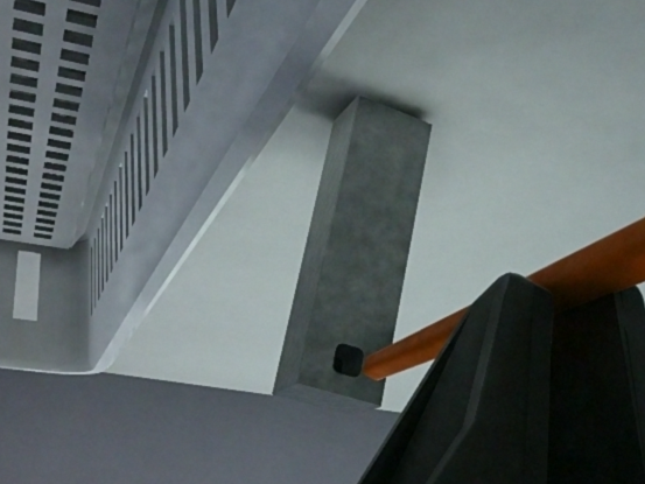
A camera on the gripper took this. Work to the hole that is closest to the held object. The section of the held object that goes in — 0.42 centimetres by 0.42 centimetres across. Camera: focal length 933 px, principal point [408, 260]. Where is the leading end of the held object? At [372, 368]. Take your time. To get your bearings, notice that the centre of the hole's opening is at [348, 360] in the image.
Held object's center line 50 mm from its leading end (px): [520, 303]
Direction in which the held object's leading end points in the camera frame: [-0.44, 0.28, 0.85]
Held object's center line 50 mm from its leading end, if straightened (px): [518, 310]
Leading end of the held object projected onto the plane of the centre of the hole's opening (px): [345, 379]

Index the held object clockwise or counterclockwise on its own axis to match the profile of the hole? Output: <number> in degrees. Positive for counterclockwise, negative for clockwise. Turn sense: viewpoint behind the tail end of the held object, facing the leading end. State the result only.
14

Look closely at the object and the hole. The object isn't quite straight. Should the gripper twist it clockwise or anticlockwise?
anticlockwise

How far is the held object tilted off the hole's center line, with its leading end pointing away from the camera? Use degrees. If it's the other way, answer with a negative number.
-1

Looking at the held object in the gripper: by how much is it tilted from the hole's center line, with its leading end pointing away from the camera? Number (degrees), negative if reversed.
-1

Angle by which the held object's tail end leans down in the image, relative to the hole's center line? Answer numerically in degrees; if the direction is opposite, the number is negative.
-1

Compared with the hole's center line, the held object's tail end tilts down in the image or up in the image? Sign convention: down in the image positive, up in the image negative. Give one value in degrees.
-1

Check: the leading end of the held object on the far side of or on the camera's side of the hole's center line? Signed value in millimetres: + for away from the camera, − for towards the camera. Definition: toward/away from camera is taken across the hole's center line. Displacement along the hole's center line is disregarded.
-2

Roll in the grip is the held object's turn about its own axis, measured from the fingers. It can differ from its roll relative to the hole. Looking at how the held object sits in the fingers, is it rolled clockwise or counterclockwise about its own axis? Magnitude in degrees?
Clockwise, 4°
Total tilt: 1°
